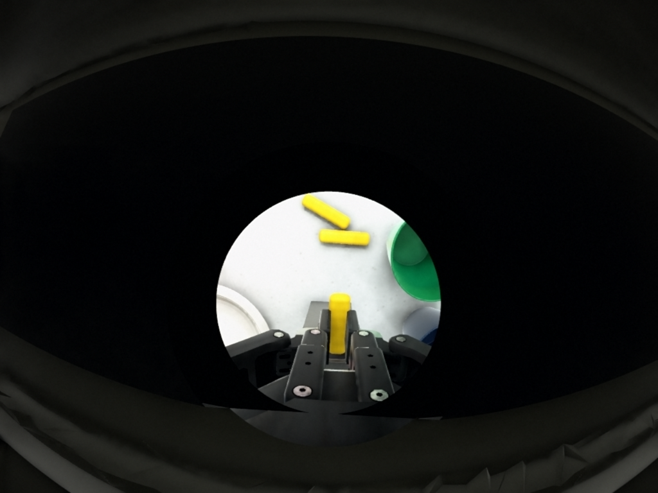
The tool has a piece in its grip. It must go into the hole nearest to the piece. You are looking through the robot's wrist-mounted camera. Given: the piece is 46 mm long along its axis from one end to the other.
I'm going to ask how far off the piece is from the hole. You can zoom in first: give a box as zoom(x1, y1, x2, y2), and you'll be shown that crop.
zoom(280, 260, 390, 370)
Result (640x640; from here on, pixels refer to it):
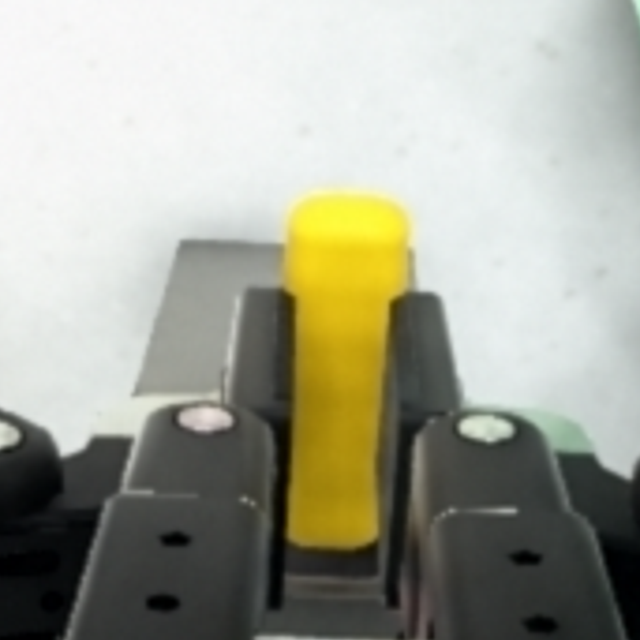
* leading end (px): (327, 535)
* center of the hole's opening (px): (330, 555)
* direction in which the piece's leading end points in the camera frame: [-0.05, 0.96, 0.27]
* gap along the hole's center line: 3.6 mm
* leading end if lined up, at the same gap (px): (332, 529)
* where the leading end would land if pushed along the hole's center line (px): (325, 561)
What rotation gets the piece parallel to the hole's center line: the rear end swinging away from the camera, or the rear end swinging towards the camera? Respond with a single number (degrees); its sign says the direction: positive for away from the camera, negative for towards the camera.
8
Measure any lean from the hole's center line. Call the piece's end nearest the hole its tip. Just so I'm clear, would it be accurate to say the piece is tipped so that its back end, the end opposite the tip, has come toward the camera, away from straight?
Yes
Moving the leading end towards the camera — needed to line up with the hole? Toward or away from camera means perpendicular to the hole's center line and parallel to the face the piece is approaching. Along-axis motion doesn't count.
no
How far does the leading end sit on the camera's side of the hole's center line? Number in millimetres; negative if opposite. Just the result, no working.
1.6
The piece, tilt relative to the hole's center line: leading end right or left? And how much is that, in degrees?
left, 1 deg
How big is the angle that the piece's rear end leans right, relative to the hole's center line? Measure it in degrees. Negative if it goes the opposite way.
1
